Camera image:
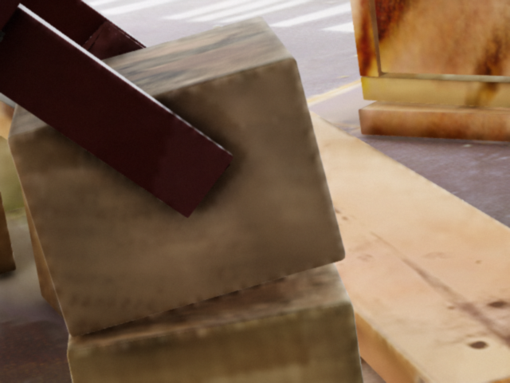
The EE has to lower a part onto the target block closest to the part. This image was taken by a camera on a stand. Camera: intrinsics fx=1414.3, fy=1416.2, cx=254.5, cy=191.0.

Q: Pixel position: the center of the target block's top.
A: (202, 279)

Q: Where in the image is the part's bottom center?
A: (199, 257)

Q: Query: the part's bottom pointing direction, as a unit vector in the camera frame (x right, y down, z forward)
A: [0.25, 0.92, 0.29]

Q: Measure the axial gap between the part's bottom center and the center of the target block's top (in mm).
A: 5.4

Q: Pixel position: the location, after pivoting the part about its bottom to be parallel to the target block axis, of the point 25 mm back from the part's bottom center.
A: (187, 184)

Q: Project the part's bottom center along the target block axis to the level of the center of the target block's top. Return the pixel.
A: (202, 273)

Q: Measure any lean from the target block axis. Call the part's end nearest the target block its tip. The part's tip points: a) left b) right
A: b

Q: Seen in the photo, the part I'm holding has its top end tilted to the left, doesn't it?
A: Yes

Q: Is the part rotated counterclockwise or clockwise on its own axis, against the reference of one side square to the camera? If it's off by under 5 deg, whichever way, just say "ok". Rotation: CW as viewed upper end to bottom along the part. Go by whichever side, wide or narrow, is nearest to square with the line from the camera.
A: ok

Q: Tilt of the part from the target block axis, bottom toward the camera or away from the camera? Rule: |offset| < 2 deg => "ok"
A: ok

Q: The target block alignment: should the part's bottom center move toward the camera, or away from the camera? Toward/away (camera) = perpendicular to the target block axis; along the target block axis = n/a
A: toward

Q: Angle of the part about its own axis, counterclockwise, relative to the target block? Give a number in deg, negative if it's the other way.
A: 1.4
